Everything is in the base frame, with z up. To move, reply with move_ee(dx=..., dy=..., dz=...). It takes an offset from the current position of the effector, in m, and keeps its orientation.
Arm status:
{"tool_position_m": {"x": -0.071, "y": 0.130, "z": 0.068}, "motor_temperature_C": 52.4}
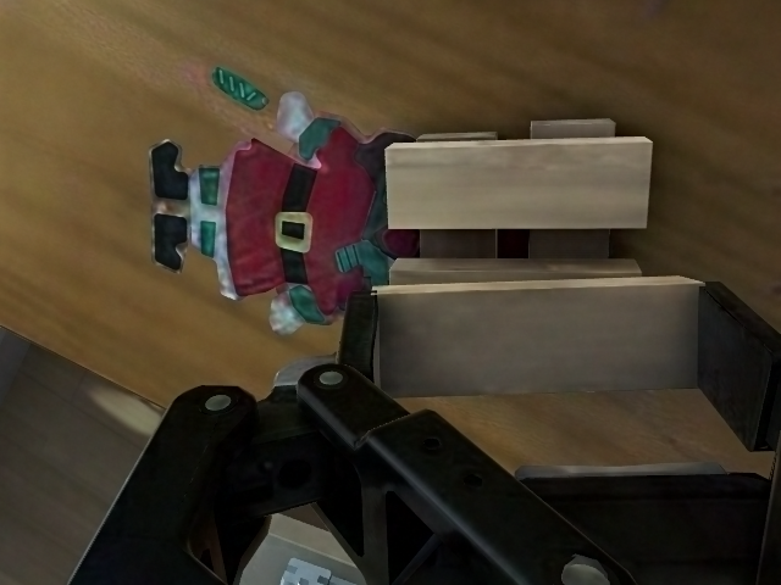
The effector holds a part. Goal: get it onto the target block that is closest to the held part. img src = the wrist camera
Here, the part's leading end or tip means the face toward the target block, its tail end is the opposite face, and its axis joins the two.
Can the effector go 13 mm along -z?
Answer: move_ee(dx=0.000, dy=0.000, dz=-0.013)
